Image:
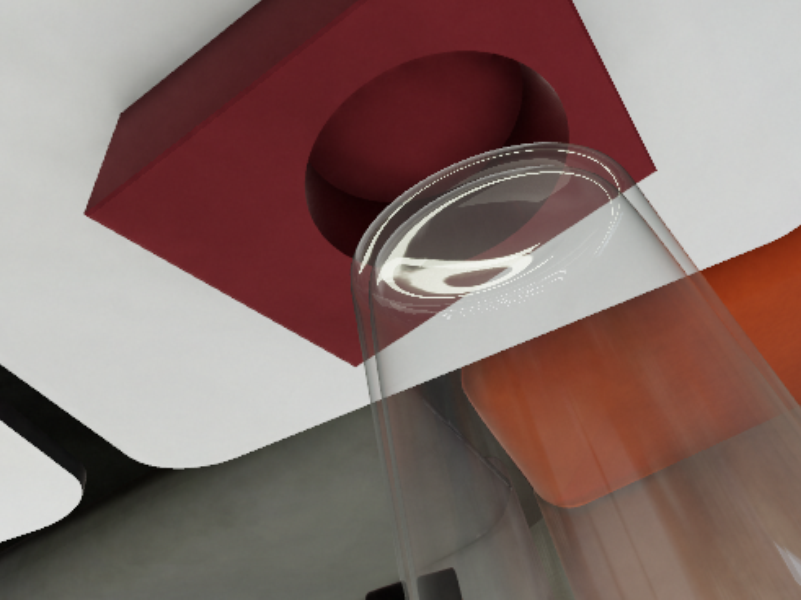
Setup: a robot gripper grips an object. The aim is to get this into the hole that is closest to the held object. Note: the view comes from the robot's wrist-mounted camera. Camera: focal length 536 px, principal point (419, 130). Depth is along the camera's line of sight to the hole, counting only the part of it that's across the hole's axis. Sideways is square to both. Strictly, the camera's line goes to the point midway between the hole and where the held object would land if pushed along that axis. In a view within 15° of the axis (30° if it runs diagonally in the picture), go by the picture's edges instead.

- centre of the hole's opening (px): (443, 175)
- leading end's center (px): (490, 236)
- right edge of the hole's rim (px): (566, 115)
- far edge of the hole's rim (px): (482, 253)
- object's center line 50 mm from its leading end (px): (574, 436)
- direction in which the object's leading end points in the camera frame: [-0.26, -0.69, 0.68]
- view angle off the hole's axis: 43°
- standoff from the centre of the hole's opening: 23 mm
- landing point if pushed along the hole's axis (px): (463, 182)
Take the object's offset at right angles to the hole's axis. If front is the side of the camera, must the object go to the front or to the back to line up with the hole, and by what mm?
To the front, 6 mm.
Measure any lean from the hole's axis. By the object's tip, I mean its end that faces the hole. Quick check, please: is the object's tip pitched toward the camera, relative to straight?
Yes
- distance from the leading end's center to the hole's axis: 8 mm
